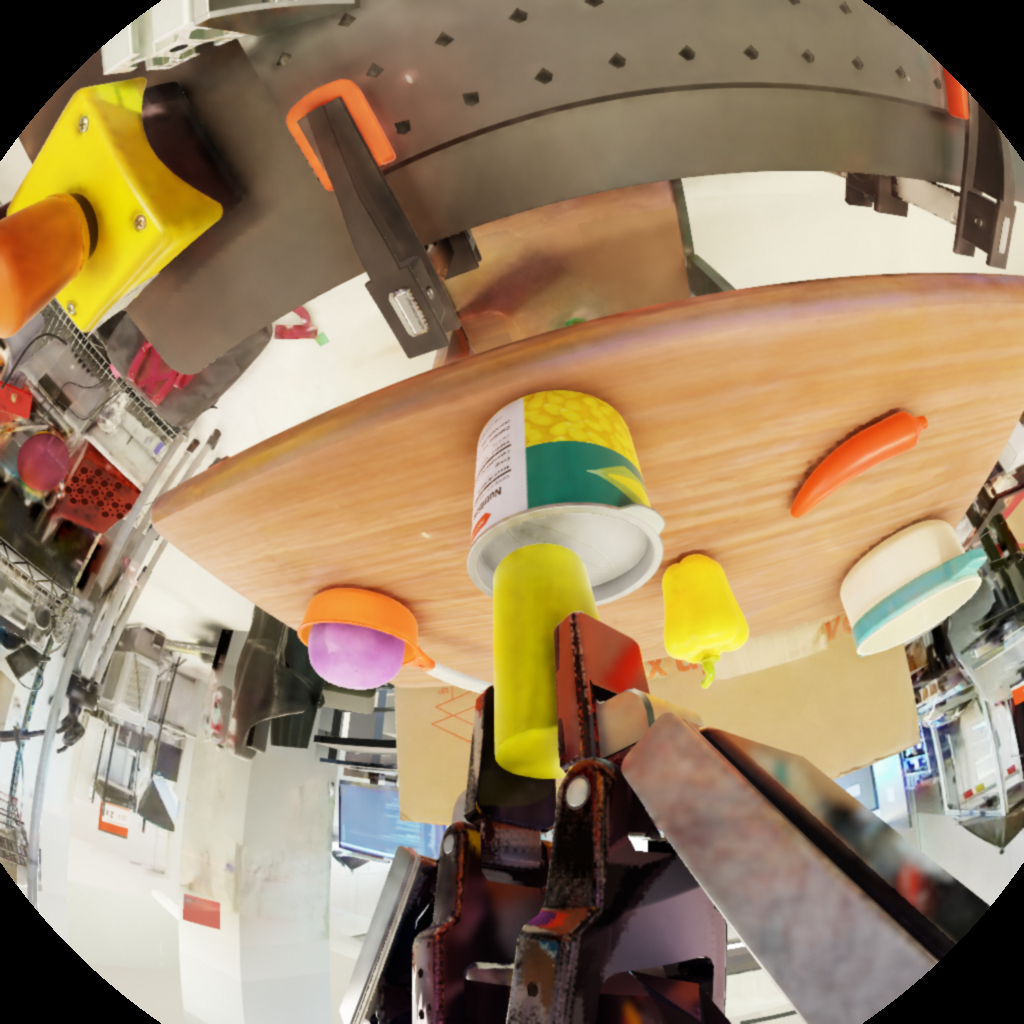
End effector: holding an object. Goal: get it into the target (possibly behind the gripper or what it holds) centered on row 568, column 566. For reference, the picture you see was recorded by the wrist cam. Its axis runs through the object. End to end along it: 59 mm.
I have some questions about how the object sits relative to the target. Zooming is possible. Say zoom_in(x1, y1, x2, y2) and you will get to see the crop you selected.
zoom_in(330, 370, 790, 830)
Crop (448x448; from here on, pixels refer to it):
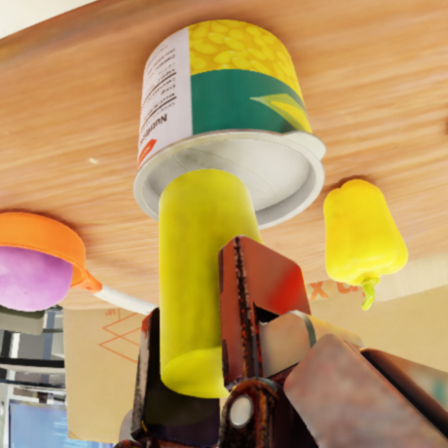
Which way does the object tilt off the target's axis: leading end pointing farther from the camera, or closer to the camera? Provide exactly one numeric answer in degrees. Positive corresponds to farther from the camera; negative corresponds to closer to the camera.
18.2
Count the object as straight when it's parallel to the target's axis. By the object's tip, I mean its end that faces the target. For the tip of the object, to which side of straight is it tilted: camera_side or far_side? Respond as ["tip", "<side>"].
["tip", "far_side"]
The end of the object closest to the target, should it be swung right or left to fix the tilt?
It should be swung right.
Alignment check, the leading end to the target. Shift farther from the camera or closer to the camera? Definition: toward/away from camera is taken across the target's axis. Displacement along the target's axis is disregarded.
Farther
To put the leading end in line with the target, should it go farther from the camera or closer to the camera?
Farther
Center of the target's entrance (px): [230, 193]
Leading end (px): [204, 204]
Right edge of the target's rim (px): [314, 186]
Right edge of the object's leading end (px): [250, 199]
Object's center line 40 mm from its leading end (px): [217, 308]
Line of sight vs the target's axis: 59.1°
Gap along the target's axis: 6.8 mm
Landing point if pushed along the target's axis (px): [204, 187]
